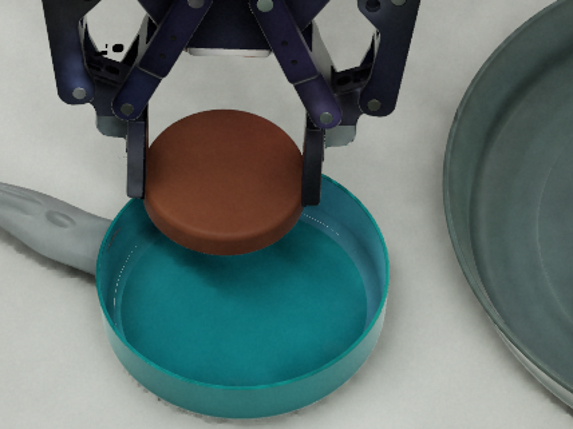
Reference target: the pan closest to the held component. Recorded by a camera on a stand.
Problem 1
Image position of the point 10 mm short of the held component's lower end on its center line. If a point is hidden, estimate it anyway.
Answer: [225, 176]
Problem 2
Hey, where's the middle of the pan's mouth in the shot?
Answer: [242, 269]
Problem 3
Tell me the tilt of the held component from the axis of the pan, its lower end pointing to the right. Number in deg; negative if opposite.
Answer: -1.3
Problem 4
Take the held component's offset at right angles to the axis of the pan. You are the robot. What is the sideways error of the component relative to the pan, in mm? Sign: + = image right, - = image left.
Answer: -6.0 mm
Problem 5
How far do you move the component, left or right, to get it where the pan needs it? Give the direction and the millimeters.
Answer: 6.0 mm right
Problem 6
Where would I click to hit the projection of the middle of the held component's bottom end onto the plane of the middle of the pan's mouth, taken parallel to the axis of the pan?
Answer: [225, 204]
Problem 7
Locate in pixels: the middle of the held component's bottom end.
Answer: [225, 192]
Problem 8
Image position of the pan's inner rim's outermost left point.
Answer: [98, 273]
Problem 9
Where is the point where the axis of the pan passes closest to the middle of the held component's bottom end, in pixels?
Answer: [242, 256]
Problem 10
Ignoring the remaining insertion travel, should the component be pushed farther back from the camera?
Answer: No.
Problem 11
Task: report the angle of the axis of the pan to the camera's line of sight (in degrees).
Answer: 37.1 deg
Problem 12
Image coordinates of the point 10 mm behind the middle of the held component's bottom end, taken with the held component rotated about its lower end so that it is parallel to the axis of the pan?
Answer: [224, 176]
